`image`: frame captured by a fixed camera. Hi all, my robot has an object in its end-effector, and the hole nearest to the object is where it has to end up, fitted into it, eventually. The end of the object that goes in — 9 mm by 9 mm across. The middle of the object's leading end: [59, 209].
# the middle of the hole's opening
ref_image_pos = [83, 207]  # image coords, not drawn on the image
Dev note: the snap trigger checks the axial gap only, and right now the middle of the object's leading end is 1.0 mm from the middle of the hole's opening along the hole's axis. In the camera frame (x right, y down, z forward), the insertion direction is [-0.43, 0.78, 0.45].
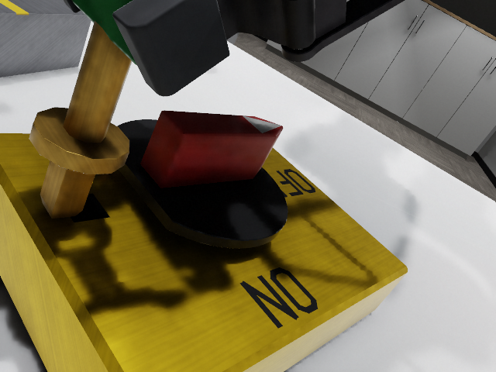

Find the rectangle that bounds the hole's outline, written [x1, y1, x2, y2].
[59, 194, 107, 221]
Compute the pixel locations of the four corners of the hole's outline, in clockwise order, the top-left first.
[59, 197], [92, 194], [107, 216], [74, 221]
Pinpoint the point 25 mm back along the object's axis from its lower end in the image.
[82, 138]
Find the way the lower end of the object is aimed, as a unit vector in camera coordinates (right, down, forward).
[-0.44, 0.78, 0.44]
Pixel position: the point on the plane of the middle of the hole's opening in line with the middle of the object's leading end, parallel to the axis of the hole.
[58, 212]
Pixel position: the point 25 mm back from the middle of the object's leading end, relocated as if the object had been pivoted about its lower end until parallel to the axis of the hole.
[81, 138]
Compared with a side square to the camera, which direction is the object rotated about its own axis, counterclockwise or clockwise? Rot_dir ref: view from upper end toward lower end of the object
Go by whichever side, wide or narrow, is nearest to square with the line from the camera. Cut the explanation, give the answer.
Counterclockwise
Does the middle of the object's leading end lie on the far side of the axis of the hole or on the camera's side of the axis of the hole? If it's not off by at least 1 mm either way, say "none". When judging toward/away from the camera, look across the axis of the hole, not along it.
Camera's side
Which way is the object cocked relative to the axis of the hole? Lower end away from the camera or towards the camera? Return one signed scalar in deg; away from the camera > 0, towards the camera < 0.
0
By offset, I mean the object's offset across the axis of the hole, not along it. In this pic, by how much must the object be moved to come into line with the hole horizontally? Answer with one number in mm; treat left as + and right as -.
-6 mm
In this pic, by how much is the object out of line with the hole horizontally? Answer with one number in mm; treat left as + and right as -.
+6 mm
